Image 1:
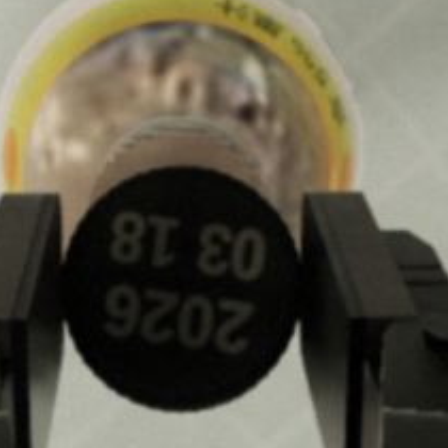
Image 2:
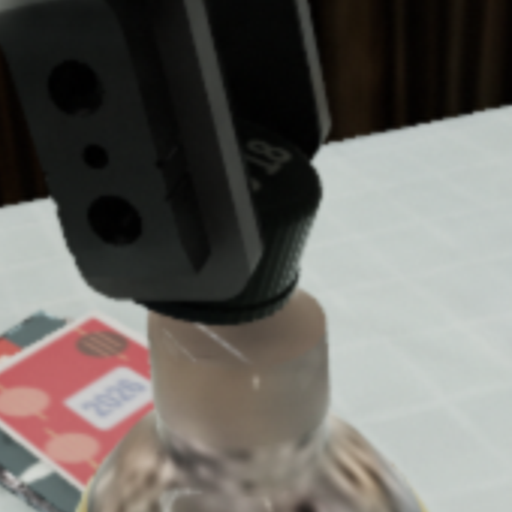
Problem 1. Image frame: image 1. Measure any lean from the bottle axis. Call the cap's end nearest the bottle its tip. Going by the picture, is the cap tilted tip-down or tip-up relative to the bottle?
tip-down
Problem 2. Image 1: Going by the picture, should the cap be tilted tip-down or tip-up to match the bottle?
tip-up
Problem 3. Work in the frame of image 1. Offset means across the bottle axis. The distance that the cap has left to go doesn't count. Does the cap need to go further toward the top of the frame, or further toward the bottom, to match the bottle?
Further toward the top
